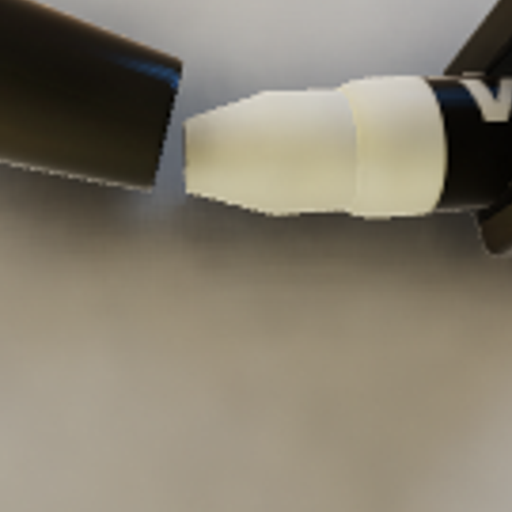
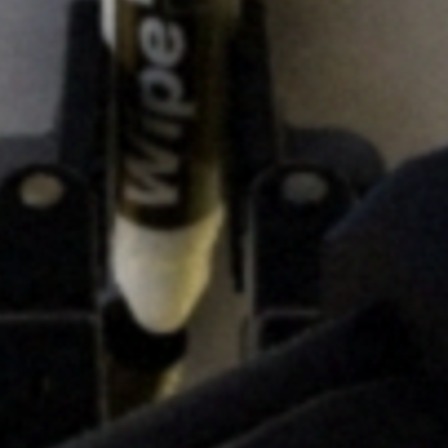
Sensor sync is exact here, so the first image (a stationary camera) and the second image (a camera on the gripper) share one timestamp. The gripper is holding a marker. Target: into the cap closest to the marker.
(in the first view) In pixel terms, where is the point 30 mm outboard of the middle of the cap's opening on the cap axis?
[410, 187]
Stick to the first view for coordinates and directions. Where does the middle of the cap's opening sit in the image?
[164, 125]
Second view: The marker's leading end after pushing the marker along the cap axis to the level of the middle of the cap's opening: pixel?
[154, 325]
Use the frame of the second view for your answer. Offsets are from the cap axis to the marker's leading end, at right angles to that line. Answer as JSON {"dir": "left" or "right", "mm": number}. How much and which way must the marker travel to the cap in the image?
{"dir": "left", "mm": 1}
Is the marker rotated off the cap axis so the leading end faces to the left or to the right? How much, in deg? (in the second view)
13 deg right
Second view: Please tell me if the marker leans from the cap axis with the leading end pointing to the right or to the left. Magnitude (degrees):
13 deg right
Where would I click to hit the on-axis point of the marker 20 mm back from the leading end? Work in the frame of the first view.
[351, 149]
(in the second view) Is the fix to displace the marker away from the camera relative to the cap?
No
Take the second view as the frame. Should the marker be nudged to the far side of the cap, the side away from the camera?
No
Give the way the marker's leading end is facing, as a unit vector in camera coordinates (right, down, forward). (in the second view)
[-0.02, 0.81, 0.59]
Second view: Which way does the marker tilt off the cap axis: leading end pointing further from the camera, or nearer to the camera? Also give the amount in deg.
10 deg further
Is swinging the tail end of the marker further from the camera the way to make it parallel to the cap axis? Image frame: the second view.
Yes
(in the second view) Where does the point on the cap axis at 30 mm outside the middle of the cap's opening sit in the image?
[201, 193]
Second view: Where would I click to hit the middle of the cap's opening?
[142, 333]
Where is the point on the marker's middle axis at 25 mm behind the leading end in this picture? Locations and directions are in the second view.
[164, 201]
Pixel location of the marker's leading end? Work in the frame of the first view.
[185, 156]
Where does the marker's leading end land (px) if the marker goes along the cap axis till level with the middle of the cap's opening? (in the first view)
[159, 149]
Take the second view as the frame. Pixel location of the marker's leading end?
[160, 311]
